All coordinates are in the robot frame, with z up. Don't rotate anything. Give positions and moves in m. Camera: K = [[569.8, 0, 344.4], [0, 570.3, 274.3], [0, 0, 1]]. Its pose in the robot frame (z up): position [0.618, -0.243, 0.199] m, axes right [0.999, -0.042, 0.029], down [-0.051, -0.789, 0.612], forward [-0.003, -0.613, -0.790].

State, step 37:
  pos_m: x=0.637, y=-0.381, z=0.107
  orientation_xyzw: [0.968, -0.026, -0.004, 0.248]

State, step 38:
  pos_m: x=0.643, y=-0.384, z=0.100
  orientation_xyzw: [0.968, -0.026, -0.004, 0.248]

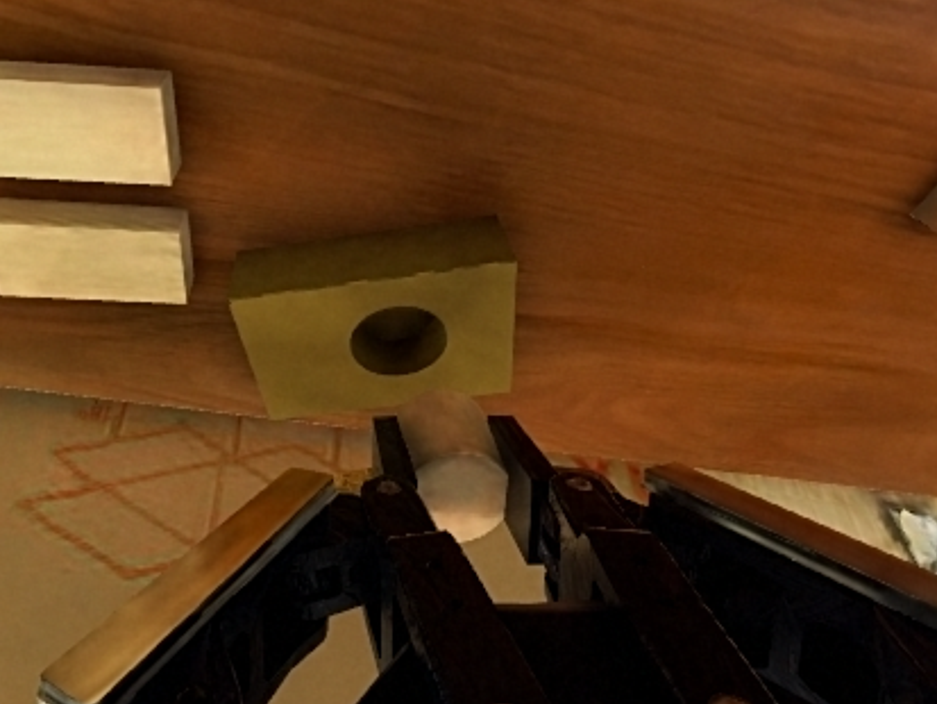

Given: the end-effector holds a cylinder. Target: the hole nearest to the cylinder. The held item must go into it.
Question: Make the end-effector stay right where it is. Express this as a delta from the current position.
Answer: x=0.000, y=0.000, z=0.000

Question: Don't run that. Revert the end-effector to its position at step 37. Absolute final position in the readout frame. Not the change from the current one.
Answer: x=0.637, y=-0.381, z=0.107

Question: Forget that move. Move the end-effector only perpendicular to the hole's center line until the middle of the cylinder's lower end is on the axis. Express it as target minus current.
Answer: x=-0.009, y=0.010, z=0.000
